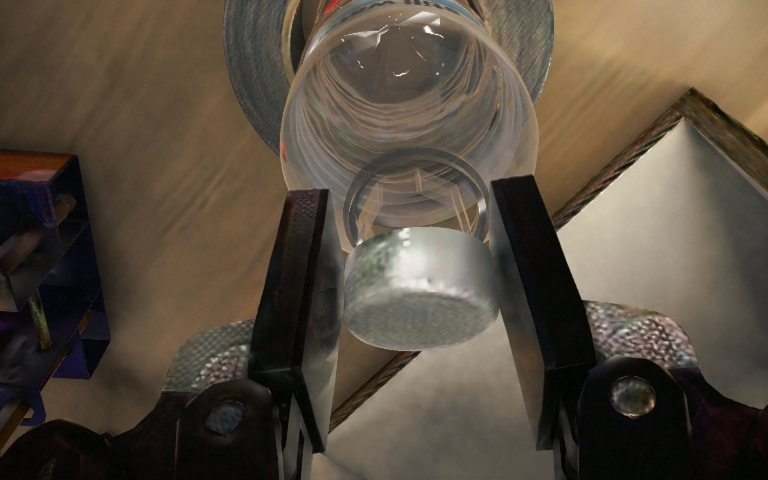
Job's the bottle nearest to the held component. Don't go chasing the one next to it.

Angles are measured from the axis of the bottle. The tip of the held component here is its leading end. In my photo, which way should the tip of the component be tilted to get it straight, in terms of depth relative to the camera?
Away from the camera
